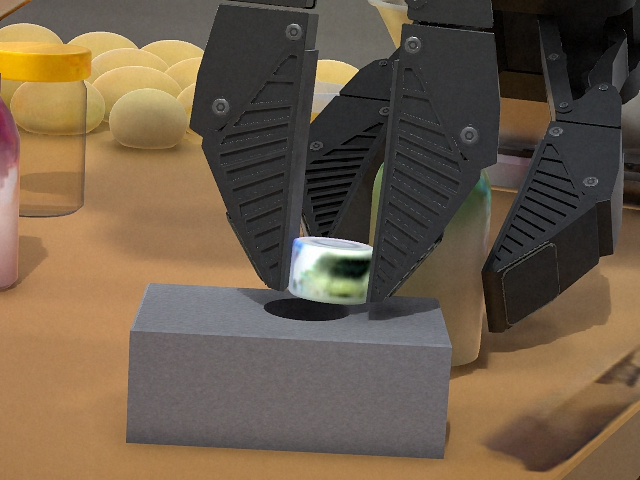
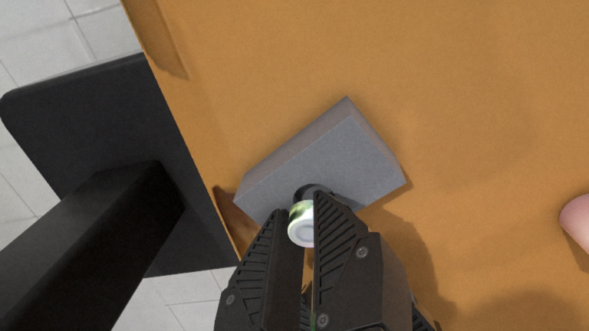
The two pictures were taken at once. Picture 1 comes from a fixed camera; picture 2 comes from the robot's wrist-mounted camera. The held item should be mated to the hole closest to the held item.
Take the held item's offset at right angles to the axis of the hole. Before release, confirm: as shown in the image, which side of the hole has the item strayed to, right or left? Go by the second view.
Left
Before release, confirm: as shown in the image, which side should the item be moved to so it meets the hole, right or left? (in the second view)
Right
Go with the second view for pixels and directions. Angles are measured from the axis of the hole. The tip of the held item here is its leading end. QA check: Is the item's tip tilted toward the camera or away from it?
The tip is tilted 6.4° toward the camera.
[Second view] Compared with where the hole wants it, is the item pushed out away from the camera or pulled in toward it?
Pushed out
